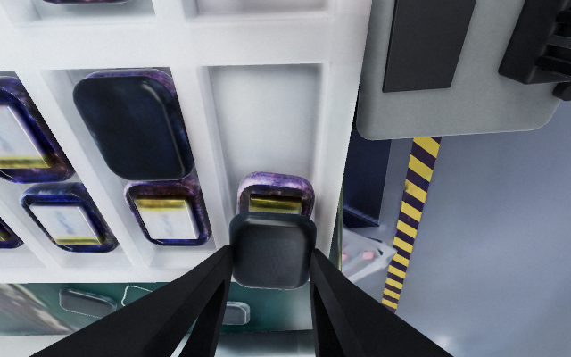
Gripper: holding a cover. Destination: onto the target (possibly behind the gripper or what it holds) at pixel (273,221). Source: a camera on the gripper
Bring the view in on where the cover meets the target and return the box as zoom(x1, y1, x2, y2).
zoom(210, 160, 360, 310)
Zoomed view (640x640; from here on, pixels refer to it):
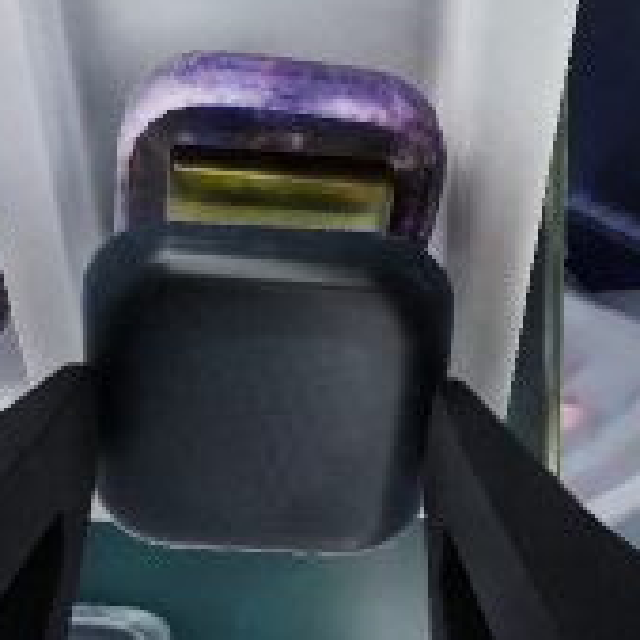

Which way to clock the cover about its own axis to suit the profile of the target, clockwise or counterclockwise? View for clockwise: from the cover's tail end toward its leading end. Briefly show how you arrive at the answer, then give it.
Across its leading end, its midline runs from [86, 387] to [442, 405]
Matched to the target, that would run from [85, 381] to [441, 411]
So it's rolled about 3° counterclockwise
=> clockwise

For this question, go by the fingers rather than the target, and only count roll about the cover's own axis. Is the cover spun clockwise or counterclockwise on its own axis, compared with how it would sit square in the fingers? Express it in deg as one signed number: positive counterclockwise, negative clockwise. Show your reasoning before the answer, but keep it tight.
Across its leading end, its midline runs from [86, 387] to [442, 405]
Square in the fingers, that would run from [86, 388] to [442, 403]
So it's rolled about 1° clockwise
=> -1

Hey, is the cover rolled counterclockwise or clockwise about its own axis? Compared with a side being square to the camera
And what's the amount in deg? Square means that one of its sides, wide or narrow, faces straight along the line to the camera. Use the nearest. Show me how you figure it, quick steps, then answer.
Across its leading end, its midline runs from [86, 387] to [442, 405]
Square to the camera, that would run from [85, 384] to [441, 408]
So it's rolled about 1° counterclockwise
=> 1° counterclockwise

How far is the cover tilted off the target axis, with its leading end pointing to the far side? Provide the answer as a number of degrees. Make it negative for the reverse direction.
6

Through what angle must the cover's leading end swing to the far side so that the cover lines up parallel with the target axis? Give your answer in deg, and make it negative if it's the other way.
-6

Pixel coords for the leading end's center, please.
[264, 396]

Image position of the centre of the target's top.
[272, 265]

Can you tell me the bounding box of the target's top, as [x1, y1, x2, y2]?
[160, 164, 398, 353]

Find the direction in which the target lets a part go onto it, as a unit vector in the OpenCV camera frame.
[0.01, -0.59, 0.81]

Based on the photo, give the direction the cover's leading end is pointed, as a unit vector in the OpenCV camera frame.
[0.01, -0.50, 0.87]

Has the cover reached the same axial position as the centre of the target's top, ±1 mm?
no

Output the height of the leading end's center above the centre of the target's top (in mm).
19.4

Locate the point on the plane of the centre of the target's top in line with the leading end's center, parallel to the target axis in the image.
[273, 265]
